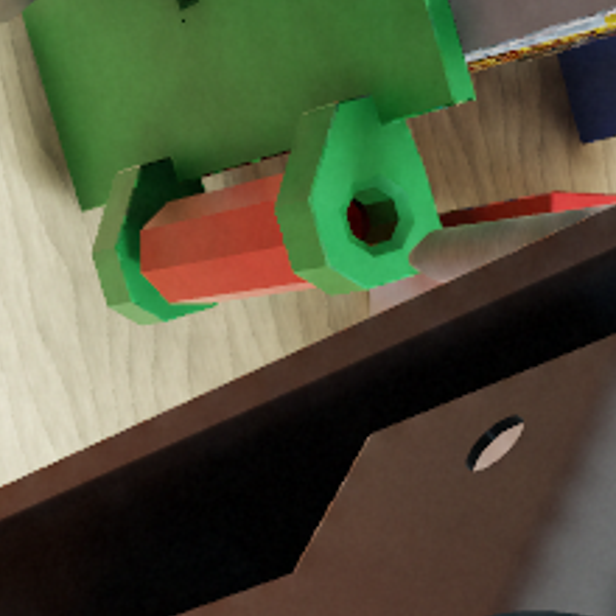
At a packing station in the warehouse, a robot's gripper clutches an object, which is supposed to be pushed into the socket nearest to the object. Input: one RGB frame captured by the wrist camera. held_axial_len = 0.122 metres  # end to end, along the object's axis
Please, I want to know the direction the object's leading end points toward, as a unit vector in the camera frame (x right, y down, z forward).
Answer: [-0.56, 0.03, 0.83]
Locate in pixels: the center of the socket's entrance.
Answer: (377, 215)
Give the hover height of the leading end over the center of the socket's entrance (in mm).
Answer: 7.8 mm
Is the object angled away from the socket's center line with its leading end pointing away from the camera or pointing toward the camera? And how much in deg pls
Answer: toward, 1°
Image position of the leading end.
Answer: (415, 258)
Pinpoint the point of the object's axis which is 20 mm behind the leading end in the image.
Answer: (506, 247)
